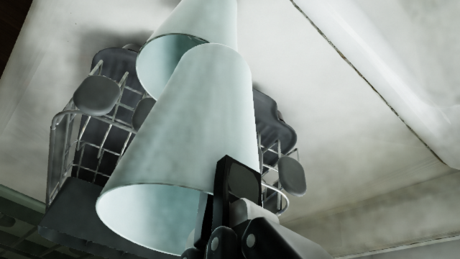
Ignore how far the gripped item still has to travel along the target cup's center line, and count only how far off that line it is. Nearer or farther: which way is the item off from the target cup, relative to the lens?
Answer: Nearer
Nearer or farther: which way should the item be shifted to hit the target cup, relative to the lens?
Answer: Farther
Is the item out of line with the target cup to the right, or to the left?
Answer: right
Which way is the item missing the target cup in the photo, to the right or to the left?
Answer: It's missing it to the right.
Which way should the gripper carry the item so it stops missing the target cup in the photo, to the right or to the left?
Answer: It should carry it to the left.
